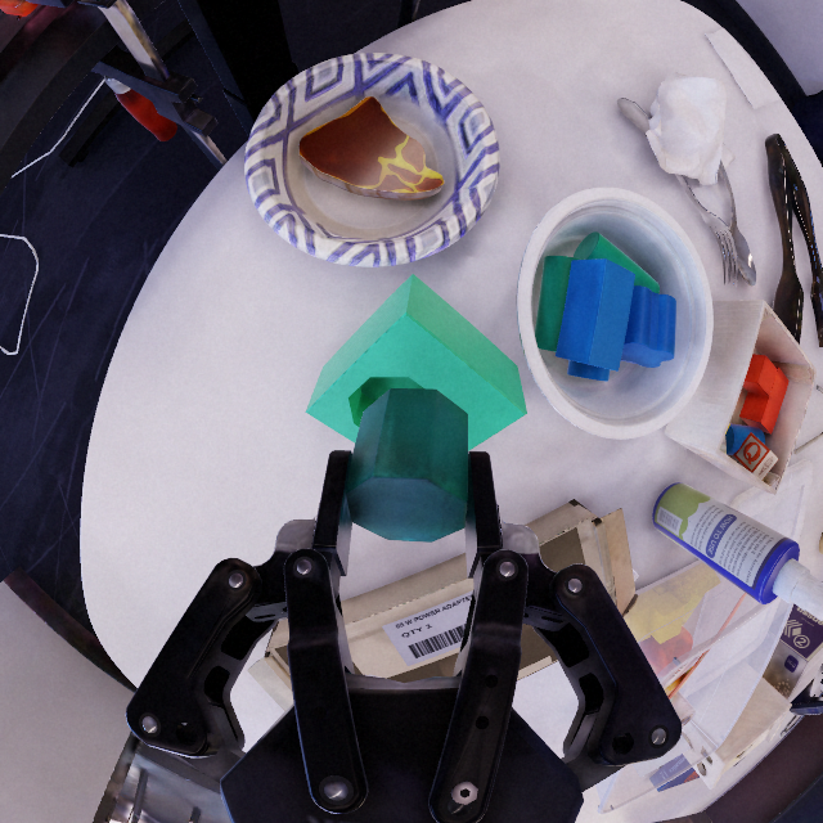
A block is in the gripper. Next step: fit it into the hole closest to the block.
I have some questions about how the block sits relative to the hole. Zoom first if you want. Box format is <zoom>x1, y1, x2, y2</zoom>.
<zoom>280, 300, 570, 590</zoom>
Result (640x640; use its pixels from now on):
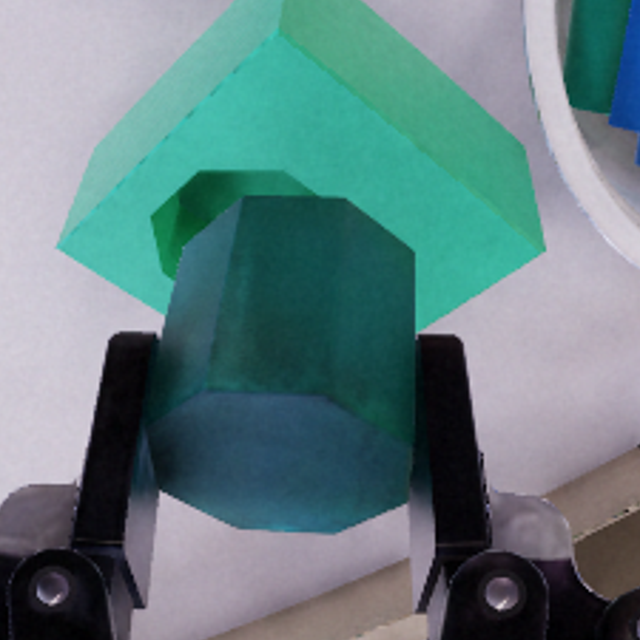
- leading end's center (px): (300, 279)
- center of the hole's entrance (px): (250, 246)
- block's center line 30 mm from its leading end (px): (282, 422)
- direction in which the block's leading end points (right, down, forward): [0.10, -0.69, 0.72]
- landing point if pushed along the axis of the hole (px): (309, 180)

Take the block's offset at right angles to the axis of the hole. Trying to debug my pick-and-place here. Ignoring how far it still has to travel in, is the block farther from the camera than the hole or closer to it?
Closer

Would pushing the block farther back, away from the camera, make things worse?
No

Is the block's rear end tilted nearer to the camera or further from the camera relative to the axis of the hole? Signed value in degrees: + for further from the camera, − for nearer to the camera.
0.8

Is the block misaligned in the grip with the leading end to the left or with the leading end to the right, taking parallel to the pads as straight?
right
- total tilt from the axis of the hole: 1.5 degrees
